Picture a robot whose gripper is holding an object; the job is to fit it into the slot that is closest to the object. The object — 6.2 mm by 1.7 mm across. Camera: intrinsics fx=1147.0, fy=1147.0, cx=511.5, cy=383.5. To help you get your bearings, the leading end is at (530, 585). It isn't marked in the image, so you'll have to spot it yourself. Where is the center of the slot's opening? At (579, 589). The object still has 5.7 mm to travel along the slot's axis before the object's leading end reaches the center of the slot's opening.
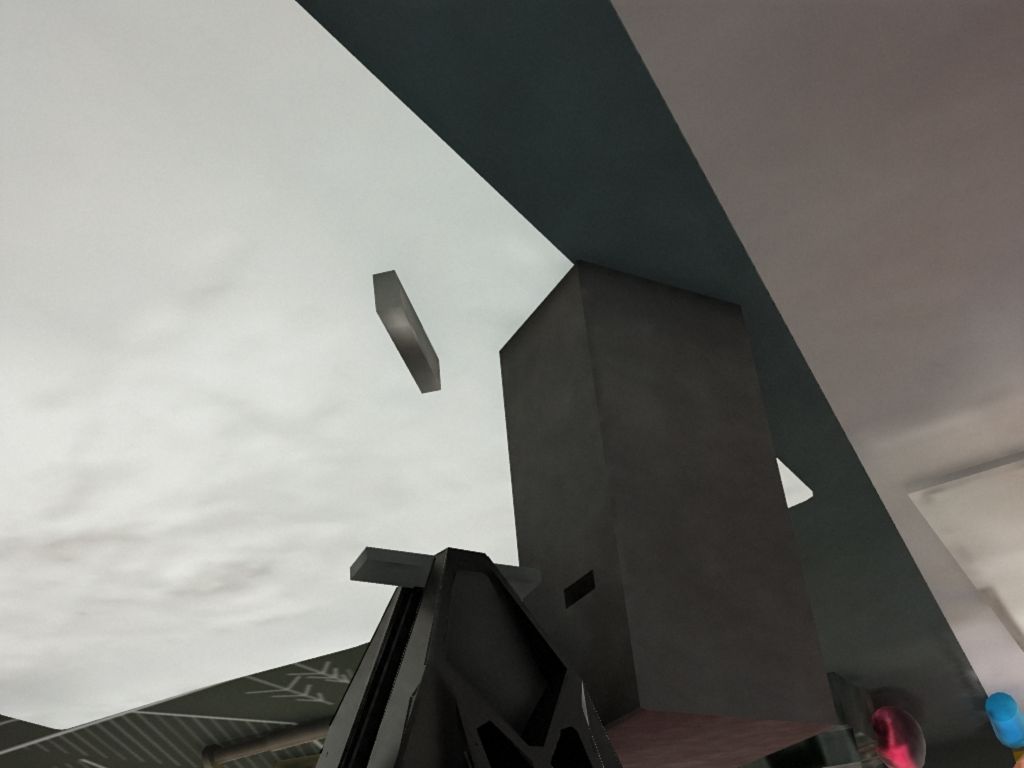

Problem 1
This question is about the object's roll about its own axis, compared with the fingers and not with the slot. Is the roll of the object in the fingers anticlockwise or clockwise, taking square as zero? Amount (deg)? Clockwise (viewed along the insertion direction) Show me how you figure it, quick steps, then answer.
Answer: Across its leading end, its midline runs from (530, 579) to (531, 591)
Square in the fingers, that would run from (530, 579) to (531, 591)
So it's rolled about 0°
=> 0°

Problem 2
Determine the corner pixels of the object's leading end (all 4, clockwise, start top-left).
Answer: (518, 588), (542, 569), (543, 582), (519, 601)

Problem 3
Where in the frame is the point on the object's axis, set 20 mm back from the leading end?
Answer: (383, 567)

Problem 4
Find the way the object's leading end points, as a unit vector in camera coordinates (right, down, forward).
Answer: [0.87, 0.18, 0.46]

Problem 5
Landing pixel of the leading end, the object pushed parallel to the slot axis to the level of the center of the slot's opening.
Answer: (569, 590)

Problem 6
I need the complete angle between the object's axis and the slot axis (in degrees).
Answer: 1°
